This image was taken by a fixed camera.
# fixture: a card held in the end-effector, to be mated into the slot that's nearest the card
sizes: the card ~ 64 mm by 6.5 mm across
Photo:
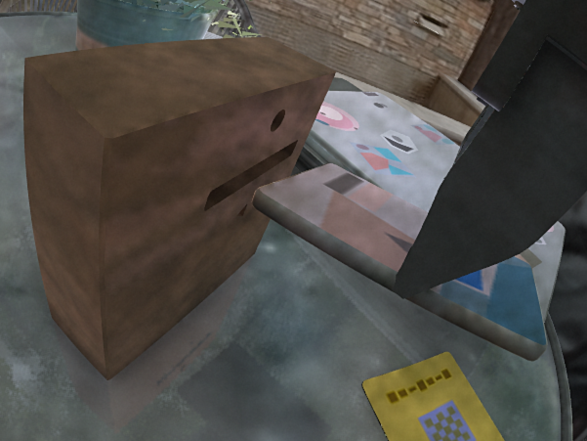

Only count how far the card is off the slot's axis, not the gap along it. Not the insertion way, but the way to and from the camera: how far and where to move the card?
4 mm closer to the camera
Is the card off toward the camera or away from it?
away
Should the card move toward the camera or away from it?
toward
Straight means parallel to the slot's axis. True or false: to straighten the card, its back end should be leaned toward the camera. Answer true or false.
false
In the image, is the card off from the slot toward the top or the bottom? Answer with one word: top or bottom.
top
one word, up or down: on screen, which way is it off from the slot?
up
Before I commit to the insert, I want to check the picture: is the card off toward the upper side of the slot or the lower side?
It's off toward the upper side in the picture.
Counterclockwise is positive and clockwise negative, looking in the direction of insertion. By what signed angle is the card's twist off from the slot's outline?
-8°
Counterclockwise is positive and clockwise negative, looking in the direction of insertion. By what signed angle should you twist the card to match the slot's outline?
+8°
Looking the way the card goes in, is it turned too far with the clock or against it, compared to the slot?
With it
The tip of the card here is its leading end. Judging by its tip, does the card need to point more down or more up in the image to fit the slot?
up
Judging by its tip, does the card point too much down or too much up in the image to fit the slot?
down
